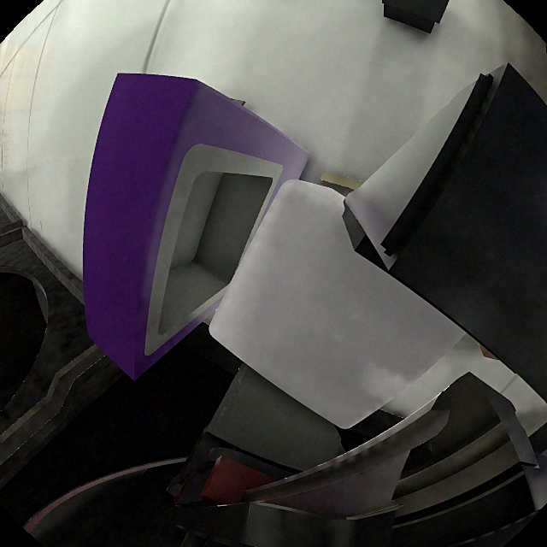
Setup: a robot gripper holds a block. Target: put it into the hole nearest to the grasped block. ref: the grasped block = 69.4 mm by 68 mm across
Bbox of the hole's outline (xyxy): [156, 170, 274, 339]
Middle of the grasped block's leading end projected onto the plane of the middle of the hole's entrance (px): [233, 226]

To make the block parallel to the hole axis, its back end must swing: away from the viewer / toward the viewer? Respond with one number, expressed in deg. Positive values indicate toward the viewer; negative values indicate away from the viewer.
-1.7

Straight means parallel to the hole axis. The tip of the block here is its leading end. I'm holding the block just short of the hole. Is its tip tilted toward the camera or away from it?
Away from the camera.
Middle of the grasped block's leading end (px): [272, 248]
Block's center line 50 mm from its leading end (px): [363, 313]

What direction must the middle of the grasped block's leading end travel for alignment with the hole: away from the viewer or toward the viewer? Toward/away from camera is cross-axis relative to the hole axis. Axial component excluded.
Toward

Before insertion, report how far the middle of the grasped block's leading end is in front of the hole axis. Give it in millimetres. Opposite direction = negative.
-3
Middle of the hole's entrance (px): [219, 247]

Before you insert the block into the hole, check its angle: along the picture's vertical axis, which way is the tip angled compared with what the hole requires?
Up

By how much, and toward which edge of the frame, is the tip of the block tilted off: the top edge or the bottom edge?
6.1° toward the top edge
